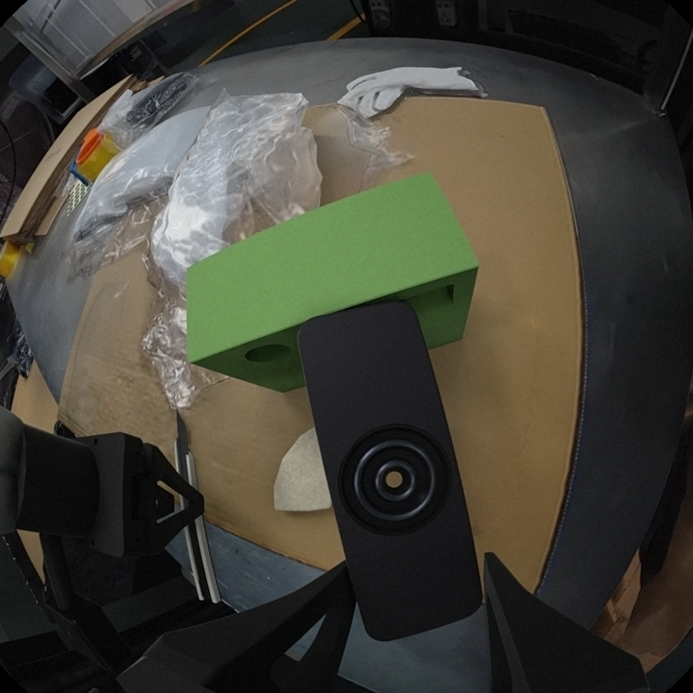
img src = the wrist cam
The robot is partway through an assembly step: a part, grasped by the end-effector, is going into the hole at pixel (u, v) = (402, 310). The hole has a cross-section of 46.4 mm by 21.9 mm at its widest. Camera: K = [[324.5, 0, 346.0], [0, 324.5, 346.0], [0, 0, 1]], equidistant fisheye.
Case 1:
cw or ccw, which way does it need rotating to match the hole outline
ccw
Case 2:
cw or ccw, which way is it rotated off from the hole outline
cw
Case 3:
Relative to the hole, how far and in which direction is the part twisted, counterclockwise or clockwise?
It's twisted 16.3° clockwise.
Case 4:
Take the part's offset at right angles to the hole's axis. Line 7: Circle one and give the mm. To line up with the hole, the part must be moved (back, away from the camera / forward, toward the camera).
Back, away from the camera, 12.7 mm
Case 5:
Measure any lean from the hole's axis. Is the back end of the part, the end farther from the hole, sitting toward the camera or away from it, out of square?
Away from it
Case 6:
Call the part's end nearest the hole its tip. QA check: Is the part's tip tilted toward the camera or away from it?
The tip is tilted 1.7° toward the camera.
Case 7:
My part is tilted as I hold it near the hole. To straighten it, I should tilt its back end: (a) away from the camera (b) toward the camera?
b
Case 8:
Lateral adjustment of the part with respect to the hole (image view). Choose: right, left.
Right
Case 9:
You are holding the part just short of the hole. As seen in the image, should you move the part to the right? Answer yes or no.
Yes
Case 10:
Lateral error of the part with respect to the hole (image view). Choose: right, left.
Left
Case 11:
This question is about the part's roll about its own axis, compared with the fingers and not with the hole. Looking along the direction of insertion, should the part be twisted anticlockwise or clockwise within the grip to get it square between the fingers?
anticlockwise
